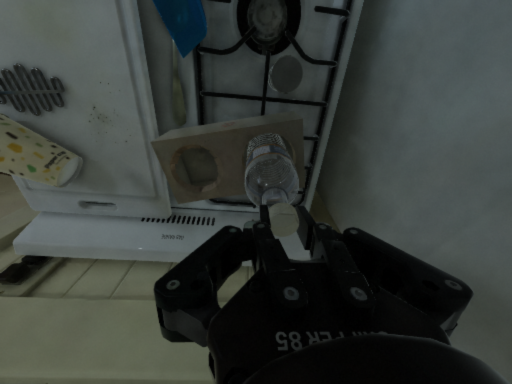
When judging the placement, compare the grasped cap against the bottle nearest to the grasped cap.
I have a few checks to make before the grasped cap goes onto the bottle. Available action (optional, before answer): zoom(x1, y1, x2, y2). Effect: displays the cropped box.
zoom(230, 160, 330, 260)
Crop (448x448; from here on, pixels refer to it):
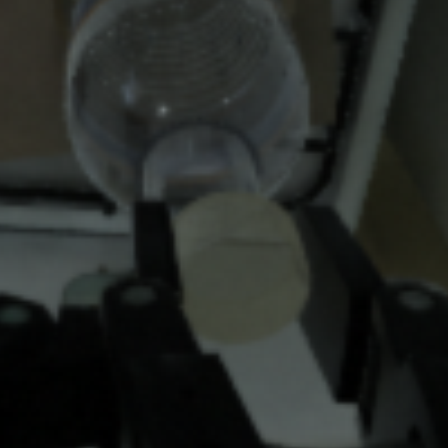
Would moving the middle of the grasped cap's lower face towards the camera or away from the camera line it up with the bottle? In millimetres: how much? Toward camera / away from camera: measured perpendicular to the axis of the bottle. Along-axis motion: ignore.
towards, 3.0 mm
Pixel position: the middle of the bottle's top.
[202, 203]
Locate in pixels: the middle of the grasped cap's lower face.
[230, 250]
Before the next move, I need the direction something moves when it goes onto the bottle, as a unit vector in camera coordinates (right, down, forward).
[0.00, -0.49, 0.87]
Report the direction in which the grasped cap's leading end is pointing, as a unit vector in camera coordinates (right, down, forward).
[-0.02, -0.46, 0.89]
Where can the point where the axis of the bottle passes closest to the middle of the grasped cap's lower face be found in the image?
[209, 241]
